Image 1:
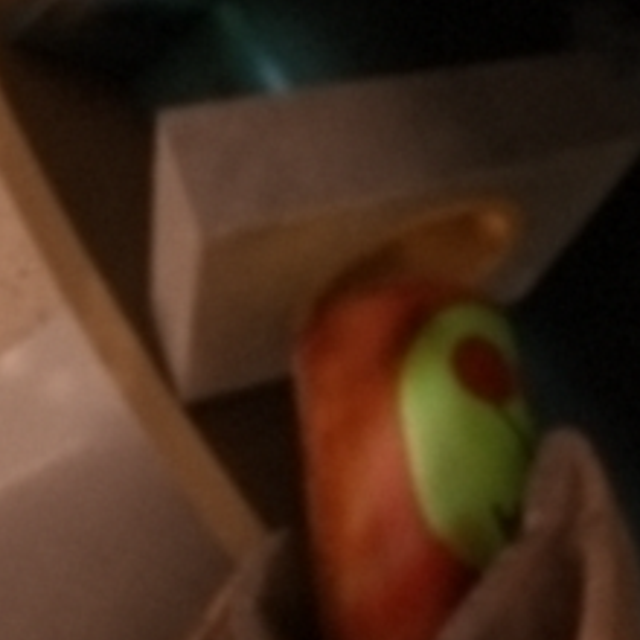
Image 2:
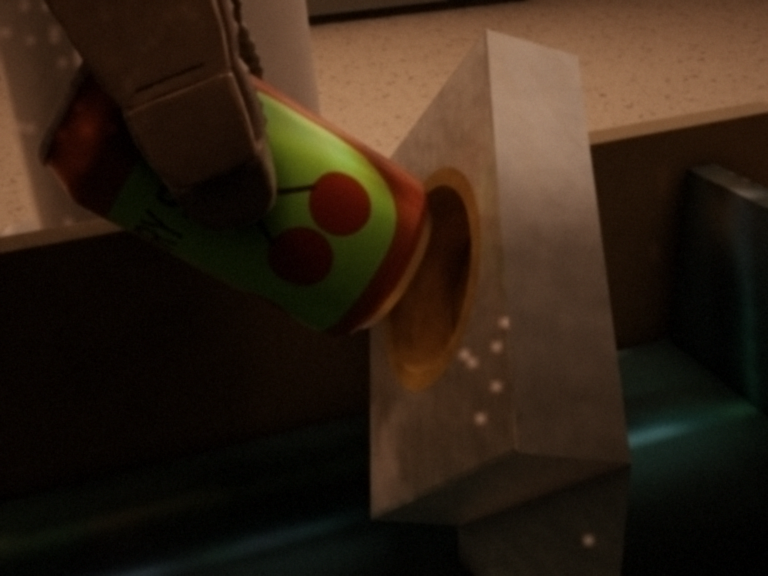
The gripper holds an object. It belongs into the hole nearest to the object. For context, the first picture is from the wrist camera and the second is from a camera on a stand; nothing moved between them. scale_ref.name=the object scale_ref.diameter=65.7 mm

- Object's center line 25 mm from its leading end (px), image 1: (410, 391)
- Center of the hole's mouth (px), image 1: (411, 278)
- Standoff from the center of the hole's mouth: 9 mm
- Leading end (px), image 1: (396, 320)
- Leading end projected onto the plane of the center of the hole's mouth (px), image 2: (415, 273)
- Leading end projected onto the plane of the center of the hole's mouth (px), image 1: (385, 297)
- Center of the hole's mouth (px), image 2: (426, 278)
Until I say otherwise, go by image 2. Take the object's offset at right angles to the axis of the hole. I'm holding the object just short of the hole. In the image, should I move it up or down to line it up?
down
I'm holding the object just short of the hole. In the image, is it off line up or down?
up
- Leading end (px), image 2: (393, 269)
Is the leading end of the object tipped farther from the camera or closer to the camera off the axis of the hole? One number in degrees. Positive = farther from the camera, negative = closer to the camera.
-3.1
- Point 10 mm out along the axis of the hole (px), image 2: (400, 274)
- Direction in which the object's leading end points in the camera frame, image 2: [0.83, 0.47, 0.29]
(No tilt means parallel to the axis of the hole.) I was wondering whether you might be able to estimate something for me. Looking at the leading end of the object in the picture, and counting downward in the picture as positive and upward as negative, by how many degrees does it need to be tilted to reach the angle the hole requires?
-19.0°
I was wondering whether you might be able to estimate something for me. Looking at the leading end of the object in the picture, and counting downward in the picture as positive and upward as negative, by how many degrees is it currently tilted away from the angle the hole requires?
+19.0°
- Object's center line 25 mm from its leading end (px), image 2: (335, 235)
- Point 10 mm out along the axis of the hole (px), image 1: (425, 305)
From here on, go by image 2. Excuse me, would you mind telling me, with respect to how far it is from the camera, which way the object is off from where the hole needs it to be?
Too far from the camera
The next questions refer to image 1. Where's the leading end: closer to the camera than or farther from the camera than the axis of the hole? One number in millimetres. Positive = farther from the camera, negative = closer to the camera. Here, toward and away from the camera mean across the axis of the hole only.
+5
